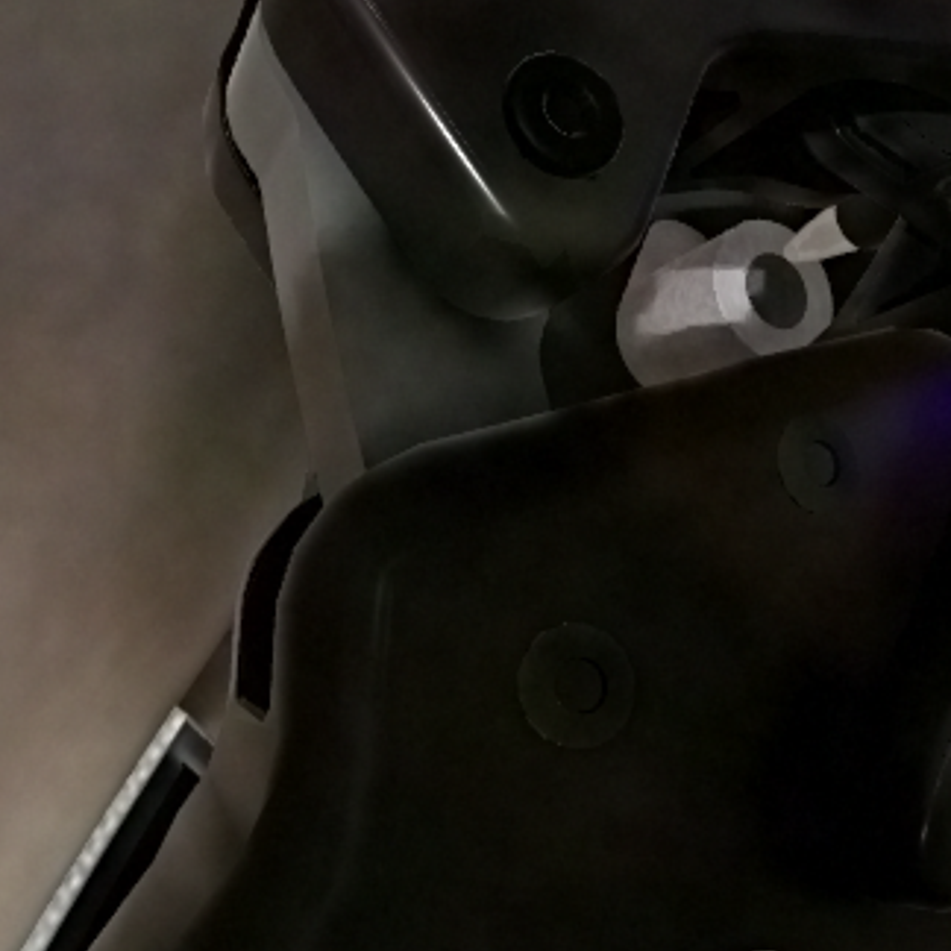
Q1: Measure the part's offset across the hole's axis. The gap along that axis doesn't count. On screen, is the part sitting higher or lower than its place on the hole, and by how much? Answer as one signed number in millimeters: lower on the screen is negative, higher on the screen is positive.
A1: +5.4 mm
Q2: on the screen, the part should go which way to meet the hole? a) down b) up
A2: a
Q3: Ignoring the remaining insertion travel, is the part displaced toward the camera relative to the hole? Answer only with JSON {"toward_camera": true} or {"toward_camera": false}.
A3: {"toward_camera": true}
